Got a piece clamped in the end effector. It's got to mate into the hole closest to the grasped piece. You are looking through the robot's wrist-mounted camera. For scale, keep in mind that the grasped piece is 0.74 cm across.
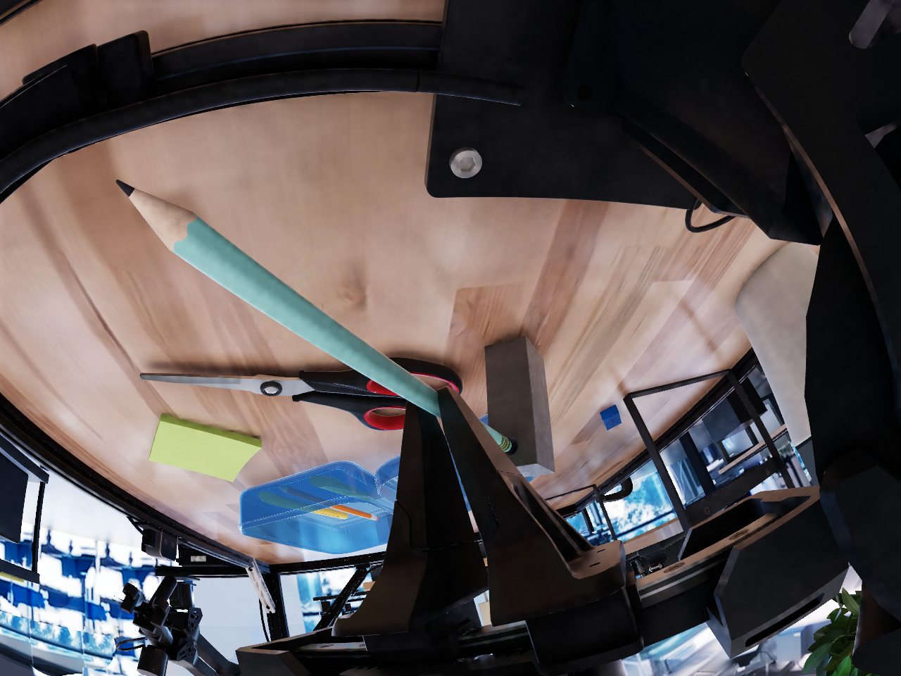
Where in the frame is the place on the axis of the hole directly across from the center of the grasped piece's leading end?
(507, 445)

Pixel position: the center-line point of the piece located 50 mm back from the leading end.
(471, 425)

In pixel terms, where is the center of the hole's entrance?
(508, 446)

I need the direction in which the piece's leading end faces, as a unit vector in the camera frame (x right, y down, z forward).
[0.41, 0.41, 0.81]

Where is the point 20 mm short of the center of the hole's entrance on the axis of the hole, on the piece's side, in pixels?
(493, 437)

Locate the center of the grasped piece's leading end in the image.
(506, 446)

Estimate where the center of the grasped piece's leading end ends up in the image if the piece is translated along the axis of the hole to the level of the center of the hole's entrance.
(507, 446)

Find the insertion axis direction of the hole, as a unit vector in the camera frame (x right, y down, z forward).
[0.49, 0.43, 0.76]

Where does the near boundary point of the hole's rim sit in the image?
(516, 450)

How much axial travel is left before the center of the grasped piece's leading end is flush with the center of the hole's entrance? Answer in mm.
2 mm

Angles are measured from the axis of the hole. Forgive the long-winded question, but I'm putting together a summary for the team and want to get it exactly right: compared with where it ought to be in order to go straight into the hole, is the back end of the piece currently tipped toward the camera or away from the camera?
Toward

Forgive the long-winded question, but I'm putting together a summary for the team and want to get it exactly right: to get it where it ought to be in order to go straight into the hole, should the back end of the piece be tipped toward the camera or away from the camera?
Away

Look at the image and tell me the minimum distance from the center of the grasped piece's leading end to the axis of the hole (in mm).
1 mm

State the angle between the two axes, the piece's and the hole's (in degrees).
5.6 degrees
